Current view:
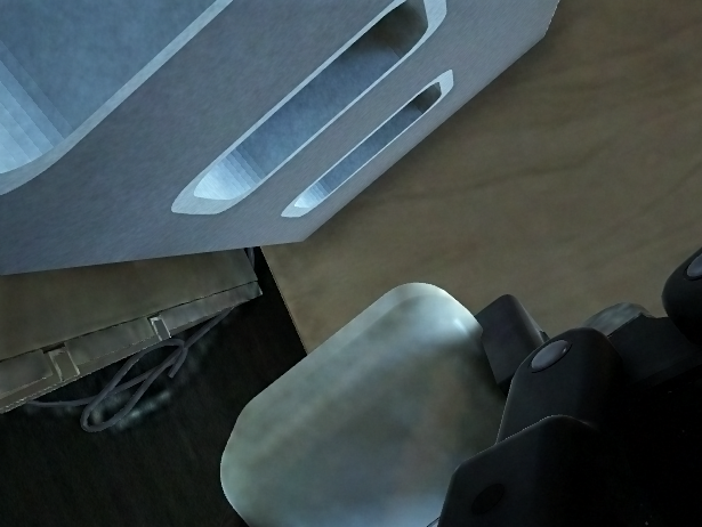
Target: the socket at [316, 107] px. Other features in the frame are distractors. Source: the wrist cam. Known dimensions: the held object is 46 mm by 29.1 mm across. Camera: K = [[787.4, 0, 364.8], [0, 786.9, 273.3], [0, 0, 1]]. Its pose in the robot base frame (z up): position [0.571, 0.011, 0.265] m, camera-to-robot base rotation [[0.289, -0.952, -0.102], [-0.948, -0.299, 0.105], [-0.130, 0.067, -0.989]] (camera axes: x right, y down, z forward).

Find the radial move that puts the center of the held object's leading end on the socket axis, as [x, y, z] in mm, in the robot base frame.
[20.4, -13.4, -8.0]
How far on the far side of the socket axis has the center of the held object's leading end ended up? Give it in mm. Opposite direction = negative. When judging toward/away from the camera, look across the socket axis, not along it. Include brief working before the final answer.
Leading end at (318, 356), socket at (316, 107)
Gap along the axis ≈ 31.9 mm
Pushed straight in, it lands at (191, 201)
Its miss has a component of 6.0 px toward the camera
Scale that way ≈ 1.46 px/mm
Offset = 6.0 / 1.46 = 4.1 mm
Final answer: -4.1
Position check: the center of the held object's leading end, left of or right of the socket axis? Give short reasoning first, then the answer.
Leading end at (318, 356), socket at (316, 107)
Gap along the axis ≈ 31.9 mm
Pushed straight in, it lands at (191, 201)
Its miss has a component of 155.8 px left
Scale that way ≈ 6.15 px/mm
Offset = 155.8 / 6.15 = 25.3 mm
Final answer: left
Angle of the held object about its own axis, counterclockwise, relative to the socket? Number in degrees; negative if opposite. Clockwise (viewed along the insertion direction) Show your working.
Across its leading end, its midline runs from (223, 431) to (413, 281)
Matched to the socket, that would run from (225, 426) to (414, 282)
So it's rolled about 6° clockwise
Final answer: -6
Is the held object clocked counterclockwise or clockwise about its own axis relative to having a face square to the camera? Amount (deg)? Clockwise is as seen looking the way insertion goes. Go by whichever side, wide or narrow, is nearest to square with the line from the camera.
8° counterclockwise
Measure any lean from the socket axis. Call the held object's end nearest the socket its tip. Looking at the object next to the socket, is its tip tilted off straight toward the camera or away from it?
Its tip is tilted off toward the camera.
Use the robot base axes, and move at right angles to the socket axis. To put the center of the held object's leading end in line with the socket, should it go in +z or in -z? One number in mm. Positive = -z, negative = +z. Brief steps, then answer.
Move right ≈ 25.3 mm, along [0.83, -0.54, -0.15]
Move away from the camera ≈ 4.1 mm, along [-0.13, 0.08, -0.99]
z: 25.3 × -0.15 + 4.1 × -0.99 = -7.9 mm
Final answer: 7.9
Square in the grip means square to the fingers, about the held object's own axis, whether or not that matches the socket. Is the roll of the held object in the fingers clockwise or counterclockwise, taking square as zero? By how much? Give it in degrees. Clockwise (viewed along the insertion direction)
7° clockwise
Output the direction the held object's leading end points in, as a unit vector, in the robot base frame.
[0.57, 0.81, 0.13]
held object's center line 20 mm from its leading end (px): (395, 451)
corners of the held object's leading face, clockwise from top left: (233, 410), (406, 273), (421, 290), (212, 455)
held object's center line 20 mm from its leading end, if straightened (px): (398, 454)
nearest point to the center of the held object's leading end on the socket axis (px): (439, 256)
